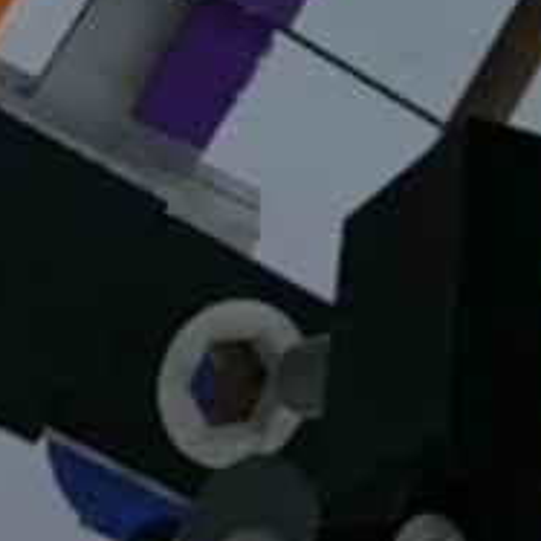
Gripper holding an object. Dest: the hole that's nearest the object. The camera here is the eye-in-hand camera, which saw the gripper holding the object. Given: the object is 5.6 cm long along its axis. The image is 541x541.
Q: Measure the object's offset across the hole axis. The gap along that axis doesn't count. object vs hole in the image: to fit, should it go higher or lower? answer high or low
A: low
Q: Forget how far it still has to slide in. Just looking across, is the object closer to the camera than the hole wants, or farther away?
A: farther away
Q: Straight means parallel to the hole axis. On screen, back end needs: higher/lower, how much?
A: Lower, 6°
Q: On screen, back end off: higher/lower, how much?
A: Higher, 6°
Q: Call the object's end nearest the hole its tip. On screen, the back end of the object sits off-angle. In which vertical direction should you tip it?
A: Down
